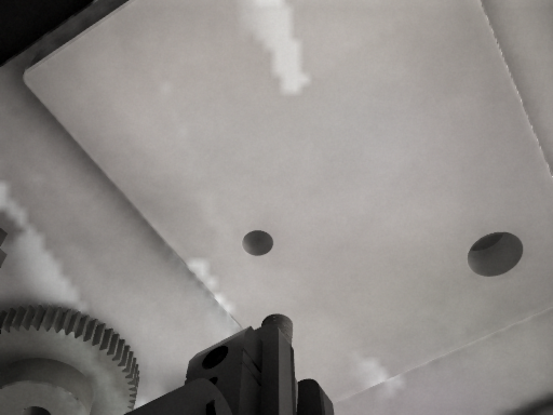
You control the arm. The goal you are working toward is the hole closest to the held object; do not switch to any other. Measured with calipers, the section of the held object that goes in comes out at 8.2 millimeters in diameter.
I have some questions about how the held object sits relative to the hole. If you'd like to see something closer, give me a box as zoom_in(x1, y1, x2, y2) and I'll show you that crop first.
zoom_in(180, 180, 370, 370)
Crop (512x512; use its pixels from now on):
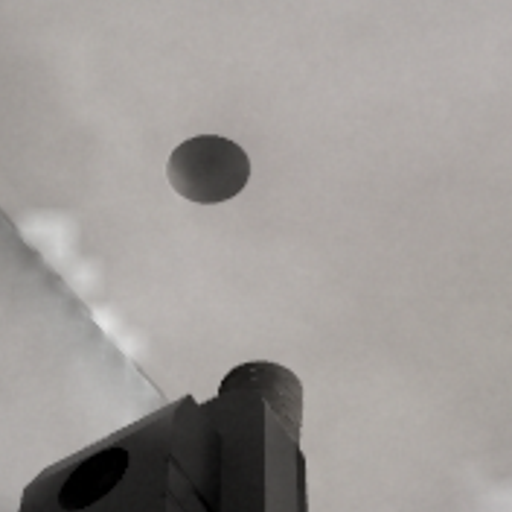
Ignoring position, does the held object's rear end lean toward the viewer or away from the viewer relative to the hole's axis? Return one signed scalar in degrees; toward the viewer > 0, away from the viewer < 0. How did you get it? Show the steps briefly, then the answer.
If it were straight, the held object would be seen about 43° from end-on
It's seen about 41° from end-on
Its rear end leans 43 - 41 = 2° toward the viewer, so its leading end points away from the viewer
=> 2
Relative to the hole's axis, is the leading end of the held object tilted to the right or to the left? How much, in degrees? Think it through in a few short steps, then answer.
Leading end at (261, 393)
10 mm back along its center line: (252, 466)
If it were straight, that would be at (266, 470)
The difference has a component of 14.1 px to the left
At about 10.98 px/mm, that's 14.1 / 10.98 = 1.3 mm
Its rear end leans asin(1.3 / 10) = 7° that way, so its leading end points to the right
=> right, 7 degrees
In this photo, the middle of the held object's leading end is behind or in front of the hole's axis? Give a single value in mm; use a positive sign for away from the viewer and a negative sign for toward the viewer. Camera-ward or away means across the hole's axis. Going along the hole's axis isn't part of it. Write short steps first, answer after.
Leading end at (261, 393), hole at (207, 170)
Gap along the axis ≈ 29.7 mm
Pushed straight in, it lands at (247, 206)
Its miss has a component of 38.2 px away from the viewer
Scale that way ≈ 7.35 px/mm
Offset = 38.2 / 7.35 = 5.2 mm
=> 5.2
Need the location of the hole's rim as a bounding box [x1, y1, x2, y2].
[166, 136, 248, 203]
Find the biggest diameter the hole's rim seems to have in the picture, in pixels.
82 px
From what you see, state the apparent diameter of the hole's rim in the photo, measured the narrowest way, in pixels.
66 px
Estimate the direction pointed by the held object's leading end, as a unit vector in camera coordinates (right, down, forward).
[0.08, -0.50, 0.86]
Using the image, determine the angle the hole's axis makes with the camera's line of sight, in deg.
36 degrees
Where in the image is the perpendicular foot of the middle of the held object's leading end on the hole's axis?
(215, 355)
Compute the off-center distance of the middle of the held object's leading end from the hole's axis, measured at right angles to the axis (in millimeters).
6.6 mm
